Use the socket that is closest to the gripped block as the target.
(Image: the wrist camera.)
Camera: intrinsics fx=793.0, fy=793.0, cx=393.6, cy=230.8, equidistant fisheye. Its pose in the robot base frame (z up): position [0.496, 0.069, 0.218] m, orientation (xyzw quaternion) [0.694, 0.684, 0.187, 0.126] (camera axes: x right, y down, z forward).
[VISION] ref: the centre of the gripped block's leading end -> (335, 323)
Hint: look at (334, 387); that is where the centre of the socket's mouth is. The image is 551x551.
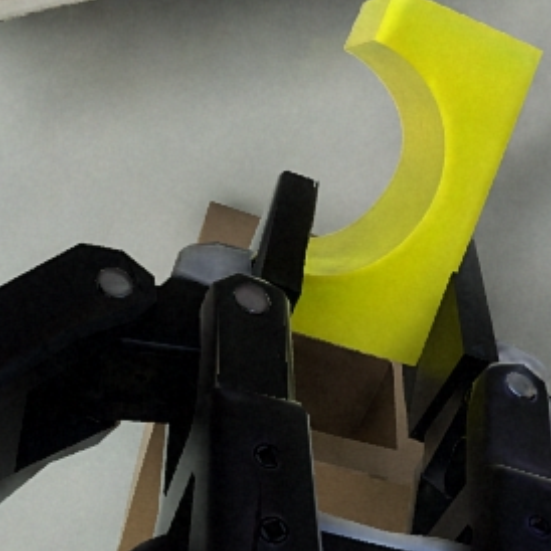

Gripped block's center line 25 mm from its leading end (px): (382, 203)
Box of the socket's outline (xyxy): [265, 330, 397, 448]
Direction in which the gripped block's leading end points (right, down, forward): [-0.37, 0.93, 0.08]
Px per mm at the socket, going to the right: 4.5
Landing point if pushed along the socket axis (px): (298, 408)

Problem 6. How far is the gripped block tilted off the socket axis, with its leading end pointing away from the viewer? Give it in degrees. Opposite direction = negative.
-17

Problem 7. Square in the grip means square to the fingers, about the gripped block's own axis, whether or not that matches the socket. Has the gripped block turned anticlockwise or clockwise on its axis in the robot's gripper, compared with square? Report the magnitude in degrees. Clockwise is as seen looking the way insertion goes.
2° anticlockwise

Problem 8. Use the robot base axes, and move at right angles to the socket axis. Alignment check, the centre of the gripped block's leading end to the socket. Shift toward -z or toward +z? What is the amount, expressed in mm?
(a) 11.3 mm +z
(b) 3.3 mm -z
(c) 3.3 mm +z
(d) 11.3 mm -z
d

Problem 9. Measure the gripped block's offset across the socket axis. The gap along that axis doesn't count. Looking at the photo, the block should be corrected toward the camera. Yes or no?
No

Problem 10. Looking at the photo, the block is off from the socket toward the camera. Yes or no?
Yes

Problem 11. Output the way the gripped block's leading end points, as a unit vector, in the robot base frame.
[0.87, -0.39, 0.30]

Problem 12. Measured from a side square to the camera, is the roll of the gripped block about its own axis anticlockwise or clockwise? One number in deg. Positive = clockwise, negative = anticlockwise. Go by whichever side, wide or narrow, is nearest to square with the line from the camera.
-14

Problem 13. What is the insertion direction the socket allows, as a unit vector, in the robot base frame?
[0.93, -0.38, 0.00]
